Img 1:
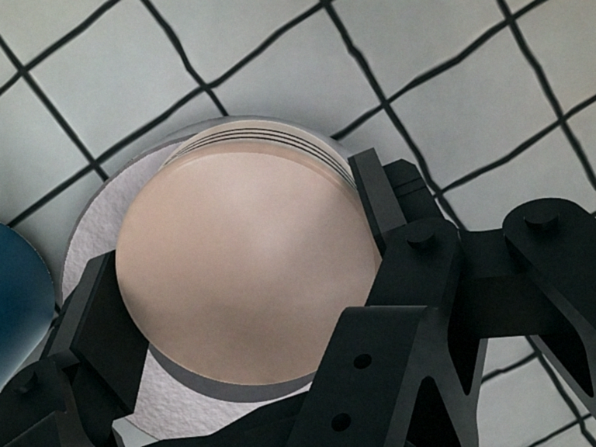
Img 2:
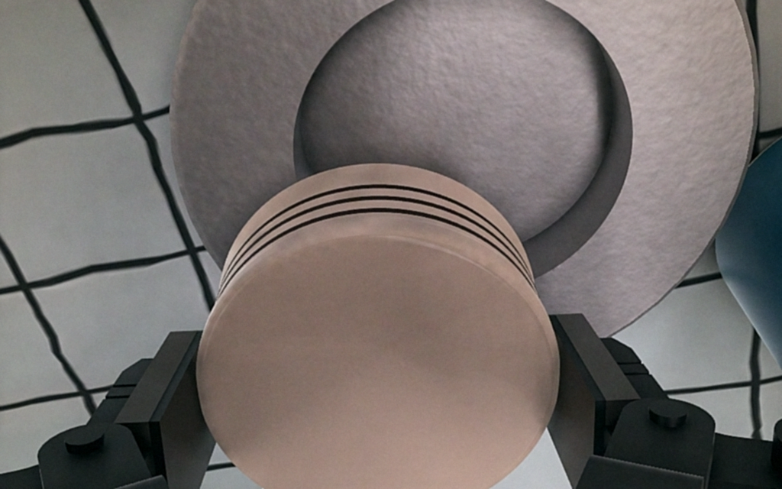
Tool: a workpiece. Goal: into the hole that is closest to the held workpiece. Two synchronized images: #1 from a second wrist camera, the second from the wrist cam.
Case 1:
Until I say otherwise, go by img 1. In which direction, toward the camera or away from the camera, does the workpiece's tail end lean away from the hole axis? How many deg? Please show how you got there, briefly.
Leading end at [257, 233]
20 mm back along its center line: [251, 263]
If it were straight, that would be at [251, 259]
The difference has a component of 3.7 px away from the camera
At about 3.79 px/mm, that's 3.7 / 3.79 = 1.0 mm
Its tail end leans asin(1.0 / 20) = 3° that way, so its leading end points toward the camera
Answer: away, 3 degrees

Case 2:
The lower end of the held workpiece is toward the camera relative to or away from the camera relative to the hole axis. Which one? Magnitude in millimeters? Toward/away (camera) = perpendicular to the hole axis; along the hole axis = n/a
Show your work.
Img 1: leading end at [257, 233], hole at [242, 312]
Img 2: leading end at [377, 308], hole at [462, 157]
Let g be the gap along the axis, d the offset away from img 1's camera, and s the offset to the right in img 1
s ≈ -0.4 mm
In img 1 it looks -22.0 mm out along the axis: 0.46 g + 0.89 d = -22.0
In img 2 it looks 26.6 mm out along the axis: 0.42 g - 0.64 d - 0.64 s = 26.6
Solving: g = 14.0 mm, d = -32.0 mm
Answer: toward, 32.0 mm

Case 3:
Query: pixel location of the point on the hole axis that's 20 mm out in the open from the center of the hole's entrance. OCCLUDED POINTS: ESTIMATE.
[236, 344]

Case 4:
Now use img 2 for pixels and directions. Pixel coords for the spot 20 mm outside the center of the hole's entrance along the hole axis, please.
[470, 203]

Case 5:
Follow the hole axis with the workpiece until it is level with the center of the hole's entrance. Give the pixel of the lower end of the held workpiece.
[378, 271]

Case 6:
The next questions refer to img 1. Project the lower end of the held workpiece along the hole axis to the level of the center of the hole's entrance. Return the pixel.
[260, 218]

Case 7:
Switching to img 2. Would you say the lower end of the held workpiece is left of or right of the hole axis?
left

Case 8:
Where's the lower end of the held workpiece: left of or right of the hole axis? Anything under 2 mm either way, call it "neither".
left
